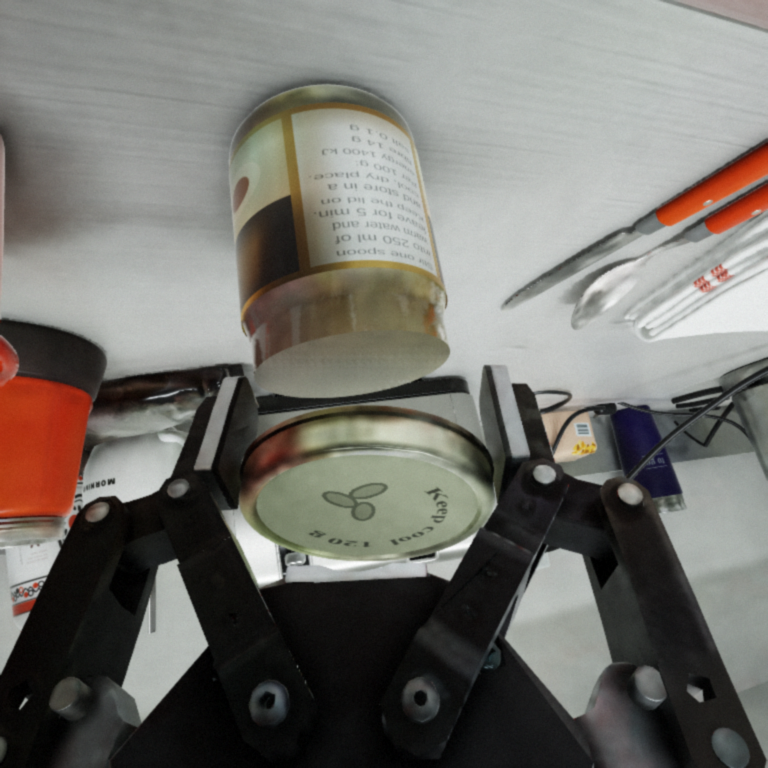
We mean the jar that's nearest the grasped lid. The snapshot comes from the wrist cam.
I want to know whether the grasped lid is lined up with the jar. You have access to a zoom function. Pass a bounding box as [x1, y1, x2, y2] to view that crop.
[150, 200, 610, 660]
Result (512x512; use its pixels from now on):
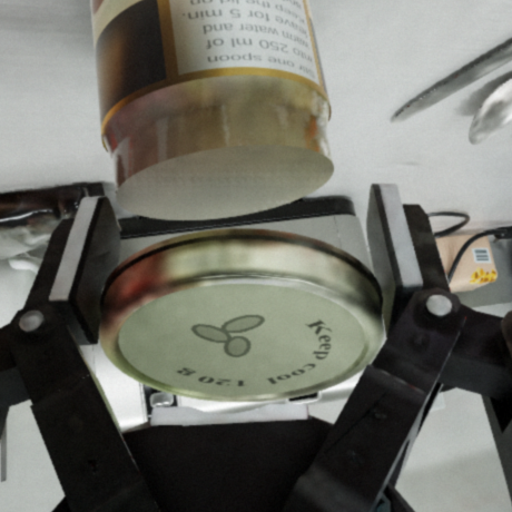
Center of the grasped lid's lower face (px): (242, 311)
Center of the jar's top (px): (226, 188)
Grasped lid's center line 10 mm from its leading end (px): (242, 345)
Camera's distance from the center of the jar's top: 17.8 cm
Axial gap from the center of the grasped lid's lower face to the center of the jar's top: 39.3 mm
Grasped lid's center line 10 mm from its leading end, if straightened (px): (248, 349)
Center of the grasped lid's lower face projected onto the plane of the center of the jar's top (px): (223, 176)
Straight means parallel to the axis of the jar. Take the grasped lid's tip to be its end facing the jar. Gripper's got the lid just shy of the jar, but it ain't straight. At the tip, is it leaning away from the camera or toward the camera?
Away
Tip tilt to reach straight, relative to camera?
24° toward the camera.
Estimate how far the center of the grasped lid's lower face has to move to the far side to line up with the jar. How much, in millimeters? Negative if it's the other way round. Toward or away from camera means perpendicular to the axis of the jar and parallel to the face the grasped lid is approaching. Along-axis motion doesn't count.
11.8
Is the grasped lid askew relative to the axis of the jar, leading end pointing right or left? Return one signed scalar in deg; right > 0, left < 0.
7
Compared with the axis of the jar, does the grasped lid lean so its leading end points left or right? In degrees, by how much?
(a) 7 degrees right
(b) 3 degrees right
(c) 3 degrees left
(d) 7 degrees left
a
